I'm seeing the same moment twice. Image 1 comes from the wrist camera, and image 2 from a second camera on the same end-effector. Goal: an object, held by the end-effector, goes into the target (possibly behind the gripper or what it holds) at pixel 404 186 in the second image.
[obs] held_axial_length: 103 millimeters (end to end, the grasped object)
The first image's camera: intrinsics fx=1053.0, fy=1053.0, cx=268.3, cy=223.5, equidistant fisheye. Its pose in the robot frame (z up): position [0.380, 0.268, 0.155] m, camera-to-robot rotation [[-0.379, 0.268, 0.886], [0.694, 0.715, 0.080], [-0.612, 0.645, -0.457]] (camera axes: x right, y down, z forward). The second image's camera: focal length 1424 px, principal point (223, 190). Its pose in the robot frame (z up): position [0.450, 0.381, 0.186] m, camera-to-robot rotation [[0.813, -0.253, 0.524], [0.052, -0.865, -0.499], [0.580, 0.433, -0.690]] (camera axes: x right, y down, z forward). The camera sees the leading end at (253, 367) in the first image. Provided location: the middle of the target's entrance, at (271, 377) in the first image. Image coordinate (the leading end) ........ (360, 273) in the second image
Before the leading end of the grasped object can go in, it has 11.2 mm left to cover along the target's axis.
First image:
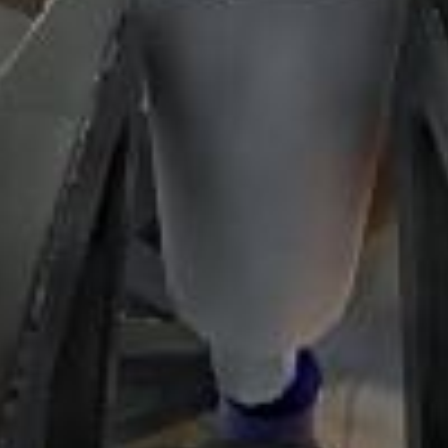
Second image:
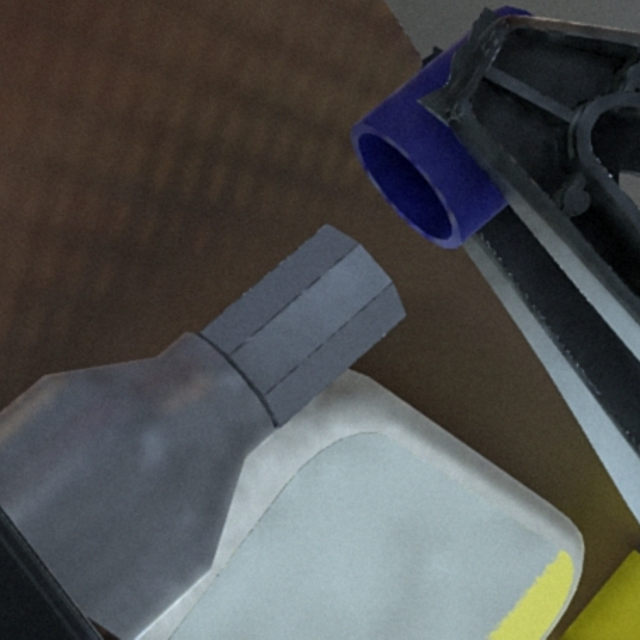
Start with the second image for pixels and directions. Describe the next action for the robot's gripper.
Tilt the object's rear end 4° away from the viewer, pivoting on its leading end. Move the object 4.3 mm toward the top of the picture and 3.3 mm away from the viewer. Then push it straight in.
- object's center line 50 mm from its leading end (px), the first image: (259, 202)
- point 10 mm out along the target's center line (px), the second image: (338, 241)
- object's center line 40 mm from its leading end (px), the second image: (74, 524)
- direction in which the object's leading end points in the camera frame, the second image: [0.74, -0.61, 0.28]
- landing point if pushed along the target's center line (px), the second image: (436, 210)
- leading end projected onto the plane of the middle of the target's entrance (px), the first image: (251, 398)
